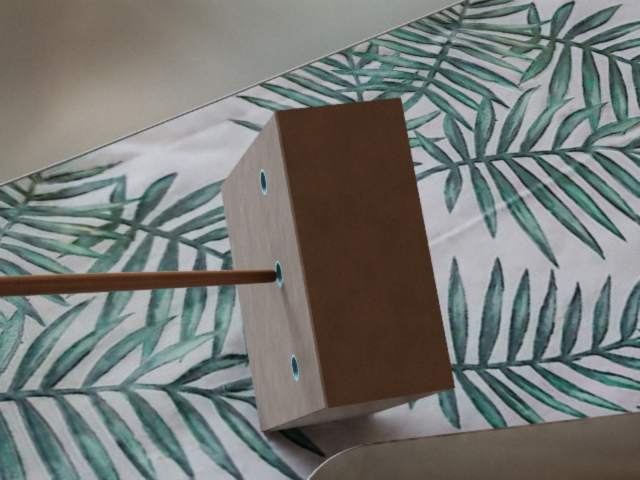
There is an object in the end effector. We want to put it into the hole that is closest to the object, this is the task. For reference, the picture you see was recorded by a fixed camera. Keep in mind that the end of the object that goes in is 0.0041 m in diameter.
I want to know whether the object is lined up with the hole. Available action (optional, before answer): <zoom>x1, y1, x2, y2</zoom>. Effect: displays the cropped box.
<zoom>180, 220, 300, 340</zoom>
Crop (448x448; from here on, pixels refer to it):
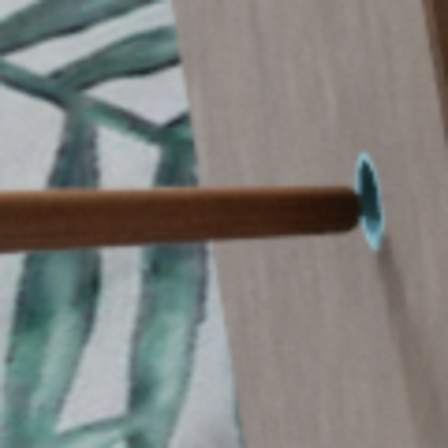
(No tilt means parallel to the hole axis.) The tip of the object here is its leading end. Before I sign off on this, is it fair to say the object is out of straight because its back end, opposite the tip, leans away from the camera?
No
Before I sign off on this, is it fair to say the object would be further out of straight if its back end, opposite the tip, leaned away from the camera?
No
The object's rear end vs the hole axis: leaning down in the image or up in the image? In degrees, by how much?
5 deg up
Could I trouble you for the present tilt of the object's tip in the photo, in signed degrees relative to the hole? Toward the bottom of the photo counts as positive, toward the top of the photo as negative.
+5°
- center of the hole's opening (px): x=369, y=201
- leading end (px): x=357, y=208
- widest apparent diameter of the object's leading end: 48 px
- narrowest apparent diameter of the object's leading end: 21 px
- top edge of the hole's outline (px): x=364, y=160
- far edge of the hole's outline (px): x=360, y=202
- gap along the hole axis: 1.1 mm
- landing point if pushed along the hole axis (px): x=370, y=206
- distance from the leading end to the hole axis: 0.5 mm
